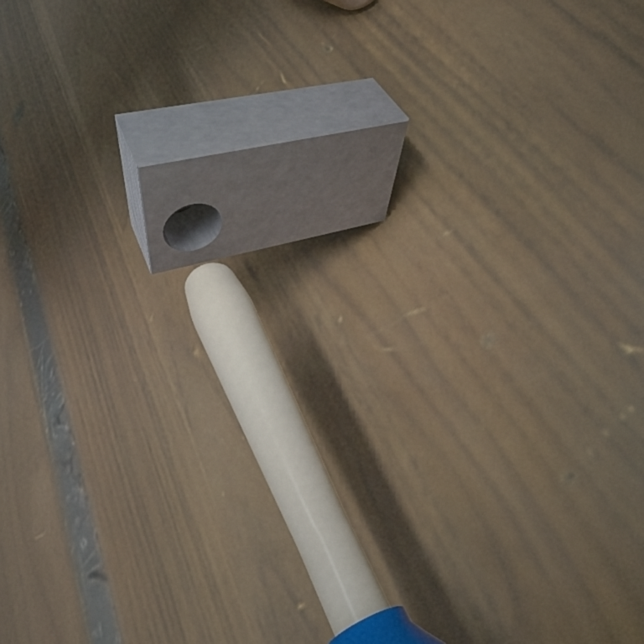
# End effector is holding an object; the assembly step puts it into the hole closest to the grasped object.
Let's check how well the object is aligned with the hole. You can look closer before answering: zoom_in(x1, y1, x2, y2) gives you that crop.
zoom_in(40, 130, 410, 500)
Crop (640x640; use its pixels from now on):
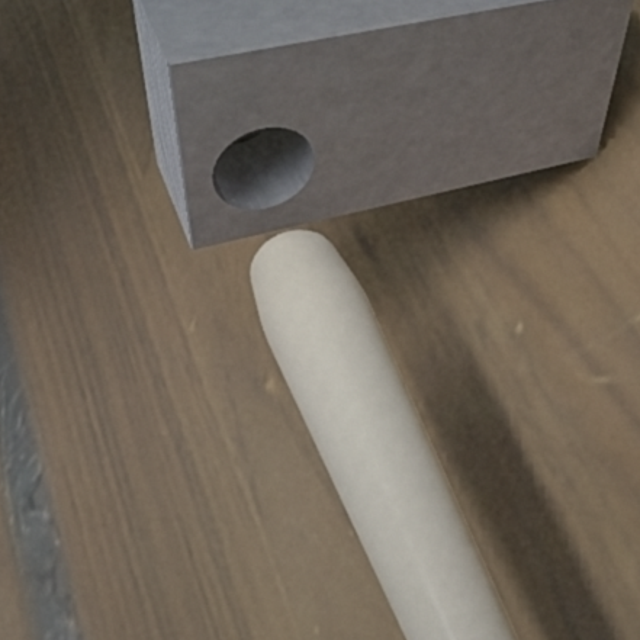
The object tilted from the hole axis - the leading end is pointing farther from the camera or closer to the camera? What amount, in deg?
1° farther
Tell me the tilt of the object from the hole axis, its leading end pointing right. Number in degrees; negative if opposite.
1
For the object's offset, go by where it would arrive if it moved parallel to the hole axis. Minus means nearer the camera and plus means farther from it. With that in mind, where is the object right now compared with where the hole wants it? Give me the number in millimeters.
+3 mm
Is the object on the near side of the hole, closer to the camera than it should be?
No
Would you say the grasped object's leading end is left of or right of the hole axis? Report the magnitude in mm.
2 mm left
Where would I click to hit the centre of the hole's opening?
(264,169)
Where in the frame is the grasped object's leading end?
(288,253)
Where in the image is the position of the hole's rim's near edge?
(247,133)
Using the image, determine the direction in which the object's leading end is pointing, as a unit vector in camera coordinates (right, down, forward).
[-0.40, -0.72, 0.57]
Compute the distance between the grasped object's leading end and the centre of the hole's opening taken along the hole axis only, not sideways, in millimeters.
18
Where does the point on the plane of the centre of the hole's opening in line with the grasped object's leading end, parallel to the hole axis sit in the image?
(256,185)
